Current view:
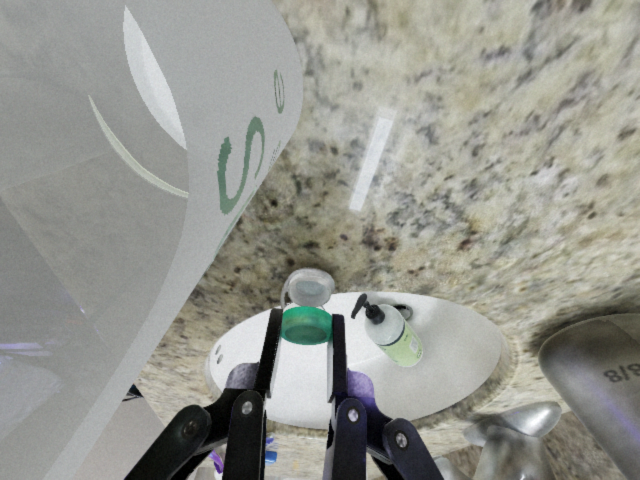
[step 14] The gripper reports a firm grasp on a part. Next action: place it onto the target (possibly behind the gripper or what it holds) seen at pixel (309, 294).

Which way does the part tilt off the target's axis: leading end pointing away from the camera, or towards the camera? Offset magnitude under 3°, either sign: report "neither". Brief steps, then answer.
If it were straight, the part would be seen about 57° from end-on
It's seen about 63° from end-on
Its rear end leans 63 - 57 = 6° away from the camera, so its leading end points towards the camera
Answer: Towards

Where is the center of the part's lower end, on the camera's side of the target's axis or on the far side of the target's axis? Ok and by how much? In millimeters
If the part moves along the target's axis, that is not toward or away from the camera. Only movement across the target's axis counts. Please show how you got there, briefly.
Leading end at (307, 319), target at (309, 294)
Gap along the axis ≈ 12.4 mm
Pushed straight on, it lands at (308, 302)
Its miss has a component of 7.5 px away from the camera
Scale that way ≈ 1.03 px/mm
Offset = 7.5 / 1.03 = 7.3 mm
Answer: Far side, 7.3 mm
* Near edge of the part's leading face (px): (308, 306)
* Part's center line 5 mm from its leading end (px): (306, 327)
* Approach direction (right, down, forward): [0.03, -0.59, 0.81]
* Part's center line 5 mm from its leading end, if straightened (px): (306, 327)
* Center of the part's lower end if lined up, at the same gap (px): (307, 312)
